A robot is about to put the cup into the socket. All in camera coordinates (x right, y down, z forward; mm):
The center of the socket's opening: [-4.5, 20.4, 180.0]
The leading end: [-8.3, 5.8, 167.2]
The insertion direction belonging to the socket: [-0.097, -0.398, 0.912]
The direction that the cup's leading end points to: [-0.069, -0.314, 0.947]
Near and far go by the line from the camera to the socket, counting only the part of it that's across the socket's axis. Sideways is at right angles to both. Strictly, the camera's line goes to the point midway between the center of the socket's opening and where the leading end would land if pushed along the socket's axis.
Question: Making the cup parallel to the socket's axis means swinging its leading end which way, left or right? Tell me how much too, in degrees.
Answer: 1° left
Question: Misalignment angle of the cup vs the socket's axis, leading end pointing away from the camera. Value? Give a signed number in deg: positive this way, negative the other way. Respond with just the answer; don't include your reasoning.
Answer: +5
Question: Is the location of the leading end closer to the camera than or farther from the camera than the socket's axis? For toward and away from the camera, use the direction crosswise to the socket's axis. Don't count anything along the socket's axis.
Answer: closer
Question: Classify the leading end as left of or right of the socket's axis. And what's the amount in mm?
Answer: 2.4 mm left
